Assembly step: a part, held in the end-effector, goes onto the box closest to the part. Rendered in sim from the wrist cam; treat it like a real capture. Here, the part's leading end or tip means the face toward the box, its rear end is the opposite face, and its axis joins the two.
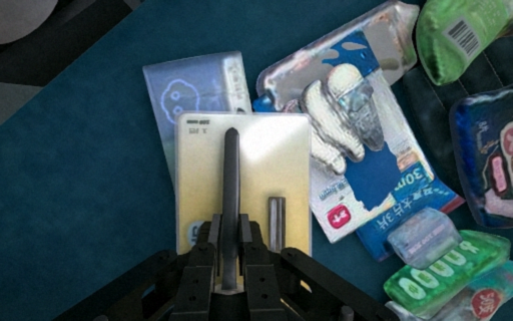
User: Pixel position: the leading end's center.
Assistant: [244, 243]

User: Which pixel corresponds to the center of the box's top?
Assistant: [227, 222]

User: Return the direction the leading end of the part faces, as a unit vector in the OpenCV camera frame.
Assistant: [-0.09, 0.01, 1.00]

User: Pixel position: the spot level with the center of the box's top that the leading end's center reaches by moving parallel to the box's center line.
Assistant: [241, 219]

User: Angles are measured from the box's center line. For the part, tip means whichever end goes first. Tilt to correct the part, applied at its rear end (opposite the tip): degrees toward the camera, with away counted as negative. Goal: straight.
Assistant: -12°

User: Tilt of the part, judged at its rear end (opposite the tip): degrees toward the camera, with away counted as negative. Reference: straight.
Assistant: 12°

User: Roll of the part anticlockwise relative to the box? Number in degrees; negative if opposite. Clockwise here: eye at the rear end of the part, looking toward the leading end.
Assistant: -11

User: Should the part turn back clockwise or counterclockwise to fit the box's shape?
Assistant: counterclockwise

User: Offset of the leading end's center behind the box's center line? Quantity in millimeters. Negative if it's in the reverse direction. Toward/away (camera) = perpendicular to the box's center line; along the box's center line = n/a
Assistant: -1.1

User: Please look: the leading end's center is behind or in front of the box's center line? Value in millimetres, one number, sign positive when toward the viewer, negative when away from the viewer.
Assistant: 1.1
